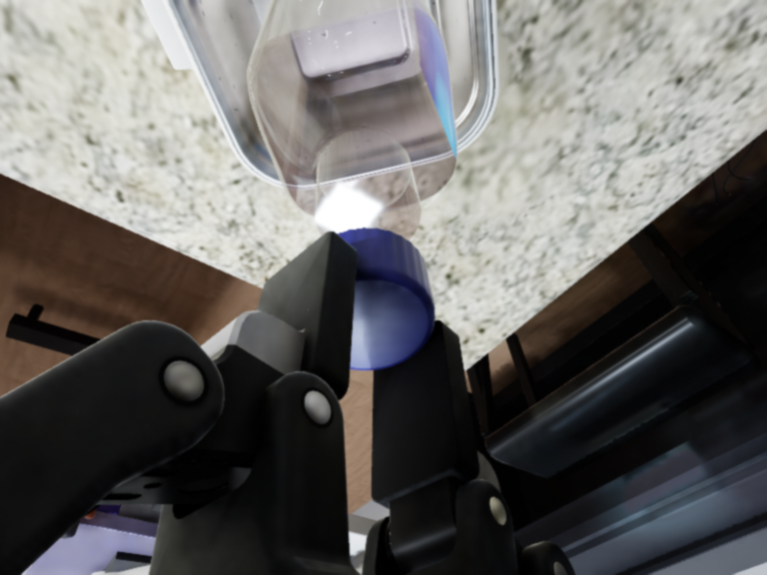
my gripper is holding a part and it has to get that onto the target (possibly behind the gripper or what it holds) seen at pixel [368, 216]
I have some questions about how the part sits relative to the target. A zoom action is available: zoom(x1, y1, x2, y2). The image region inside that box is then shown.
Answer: zoom(280, 120, 550, 390)
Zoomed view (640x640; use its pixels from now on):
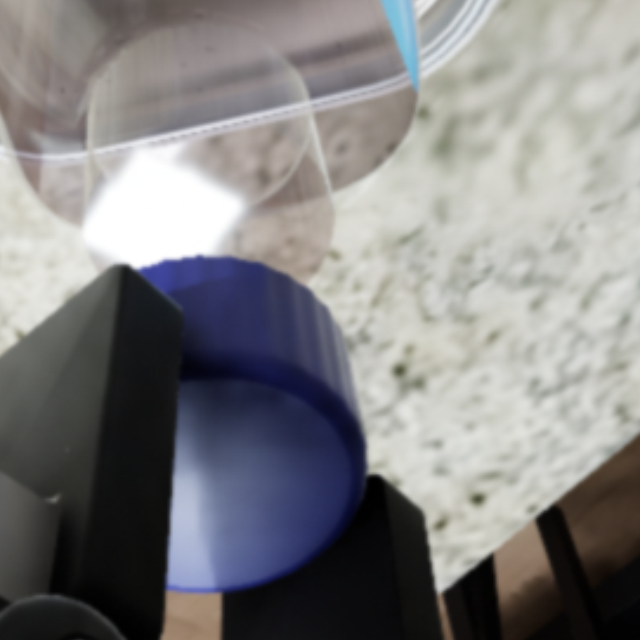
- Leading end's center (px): (203, 383)
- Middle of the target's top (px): (210, 228)
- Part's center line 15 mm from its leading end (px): (210, 478)
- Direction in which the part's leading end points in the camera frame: [-0.08, -0.61, 0.79]
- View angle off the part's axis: 37 degrees
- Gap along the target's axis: 8.6 mm
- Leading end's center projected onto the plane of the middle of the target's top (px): (199, 331)
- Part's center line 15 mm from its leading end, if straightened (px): (211, 487)
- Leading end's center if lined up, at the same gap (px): (215, 279)
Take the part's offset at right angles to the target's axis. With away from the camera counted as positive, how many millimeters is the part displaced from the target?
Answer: 13.3 mm
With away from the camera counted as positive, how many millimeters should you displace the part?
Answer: -13.3 mm
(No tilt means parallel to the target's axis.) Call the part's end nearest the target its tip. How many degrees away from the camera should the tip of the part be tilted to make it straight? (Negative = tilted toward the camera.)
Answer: -5°
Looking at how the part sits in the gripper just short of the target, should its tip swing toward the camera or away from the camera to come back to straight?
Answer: Its tip should swing 5° toward the camera.
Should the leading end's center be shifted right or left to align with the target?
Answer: Right
